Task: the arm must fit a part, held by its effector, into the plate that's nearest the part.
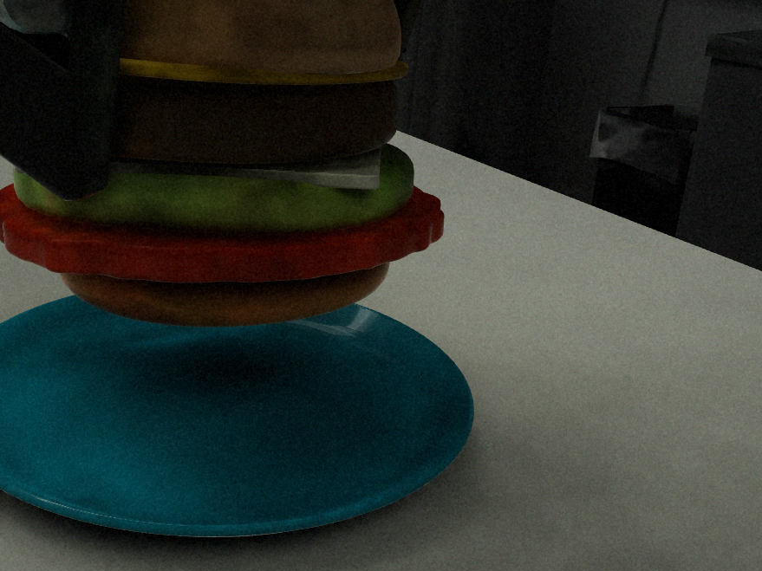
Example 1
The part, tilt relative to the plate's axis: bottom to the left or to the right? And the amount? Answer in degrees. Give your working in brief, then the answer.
Bottom at [228, 277]
30 mm back along its center line: [224, 122]
If it were straight, that would be at [235, 125]
The difference has a component of 11.5 px to the left
At about 5.57 px/mm, that's 11.5 / 5.57 = 2.1 mm
Its top leans asin(2.1 / 30) = 4° that way, so its bottom points to the right
=> 4 deg right
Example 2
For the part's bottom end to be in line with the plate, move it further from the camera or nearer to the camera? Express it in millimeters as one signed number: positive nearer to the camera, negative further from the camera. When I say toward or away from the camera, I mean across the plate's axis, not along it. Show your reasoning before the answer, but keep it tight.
Bottom at [228, 277], plate at [222, 378]
Gap along the axis ≈ 19.3 mm
Pushed straight in, it lands at [224, 364]
Its miss has a component of 14.1 px further from the camera
Scale that way ≈ 2.26 px/mm
Offset = 14.1 / 2.26 = 6.2 mm
=> 6.2
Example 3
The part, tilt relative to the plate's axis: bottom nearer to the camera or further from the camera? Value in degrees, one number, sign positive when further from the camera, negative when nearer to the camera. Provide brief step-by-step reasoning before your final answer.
If it were straight, the part would be seen about 68° from end-on
It's seen about 72° from end-on
Its top leans 72 - 68 = 4° further from the camera, so its bottom points nearer to the camera
=> -4
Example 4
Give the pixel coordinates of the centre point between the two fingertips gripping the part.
[210, 162]
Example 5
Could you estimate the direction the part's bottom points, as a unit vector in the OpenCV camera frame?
[-0.06, 0.93, 0.35]
